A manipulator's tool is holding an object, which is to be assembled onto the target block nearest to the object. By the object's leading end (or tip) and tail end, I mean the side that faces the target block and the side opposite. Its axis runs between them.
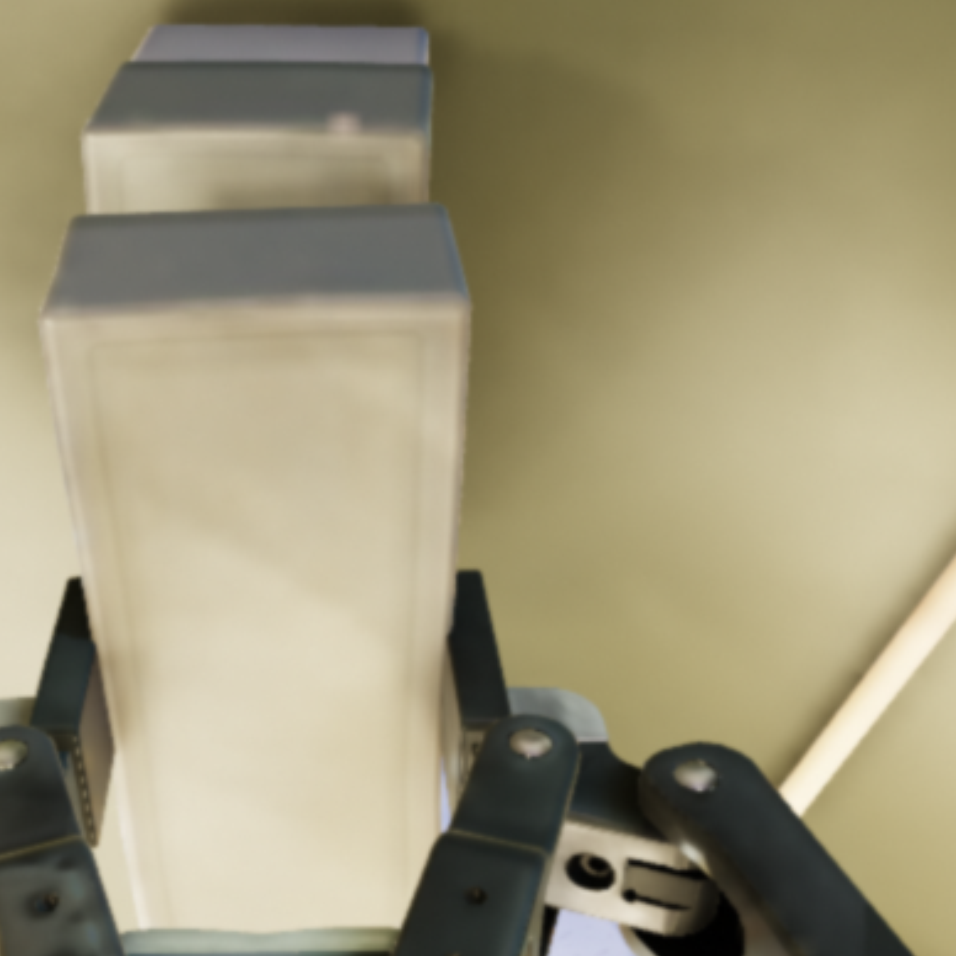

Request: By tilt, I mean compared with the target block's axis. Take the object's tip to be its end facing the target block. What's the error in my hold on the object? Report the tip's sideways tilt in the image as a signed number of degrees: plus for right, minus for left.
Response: -6°
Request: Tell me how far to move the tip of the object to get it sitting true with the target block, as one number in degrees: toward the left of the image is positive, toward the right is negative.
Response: -6°
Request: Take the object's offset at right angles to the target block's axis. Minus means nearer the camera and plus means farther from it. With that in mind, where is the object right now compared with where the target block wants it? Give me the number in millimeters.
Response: +2.7 mm
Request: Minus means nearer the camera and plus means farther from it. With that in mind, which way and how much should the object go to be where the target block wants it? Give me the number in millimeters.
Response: -2.7 mm
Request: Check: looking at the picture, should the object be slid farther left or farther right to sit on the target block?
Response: Farther left
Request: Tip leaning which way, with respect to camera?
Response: Away from the camera.
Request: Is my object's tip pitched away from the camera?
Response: Yes.
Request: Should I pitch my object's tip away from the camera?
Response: No.
